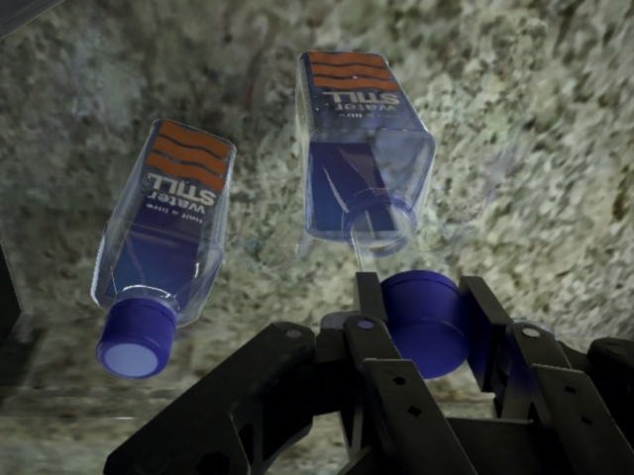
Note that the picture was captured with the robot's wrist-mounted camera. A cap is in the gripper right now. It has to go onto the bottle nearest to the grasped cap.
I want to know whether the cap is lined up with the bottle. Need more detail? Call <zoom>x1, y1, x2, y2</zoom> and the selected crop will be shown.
<zoom>360, 170, 540, 350</zoom>
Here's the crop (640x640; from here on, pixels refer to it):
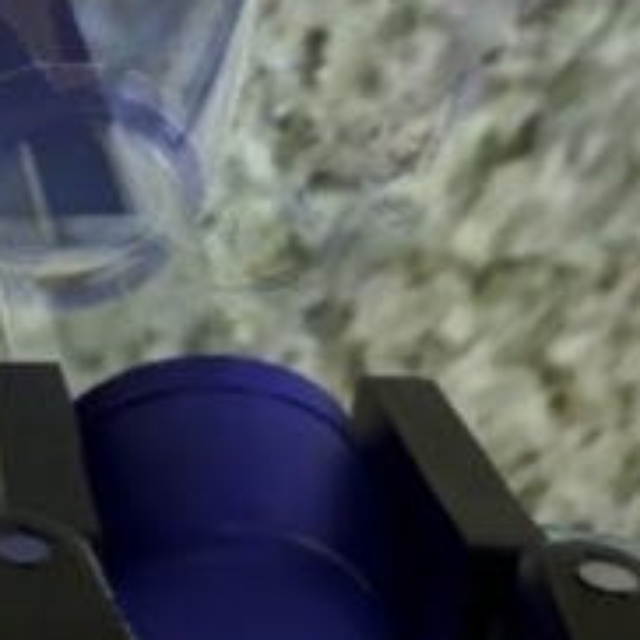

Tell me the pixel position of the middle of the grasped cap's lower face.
(196,471)

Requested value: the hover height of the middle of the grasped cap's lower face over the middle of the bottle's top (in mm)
25 mm

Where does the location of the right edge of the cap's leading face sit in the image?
(358,440)

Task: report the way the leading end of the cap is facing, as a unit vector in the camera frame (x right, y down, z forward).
[0.05, -0.63, 0.77]

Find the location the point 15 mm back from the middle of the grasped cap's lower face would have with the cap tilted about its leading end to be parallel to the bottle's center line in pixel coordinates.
(234,586)

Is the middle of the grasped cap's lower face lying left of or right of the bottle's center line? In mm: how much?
right, 4 mm

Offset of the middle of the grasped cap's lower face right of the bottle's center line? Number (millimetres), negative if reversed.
4

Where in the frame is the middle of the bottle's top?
(106,317)

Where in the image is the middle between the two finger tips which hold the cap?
(191,470)

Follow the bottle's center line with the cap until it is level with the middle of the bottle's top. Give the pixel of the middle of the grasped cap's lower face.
(142,310)

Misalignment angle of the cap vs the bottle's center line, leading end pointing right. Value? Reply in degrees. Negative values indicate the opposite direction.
7

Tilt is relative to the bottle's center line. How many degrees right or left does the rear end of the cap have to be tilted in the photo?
7° right.

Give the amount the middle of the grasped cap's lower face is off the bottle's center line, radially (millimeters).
4 mm
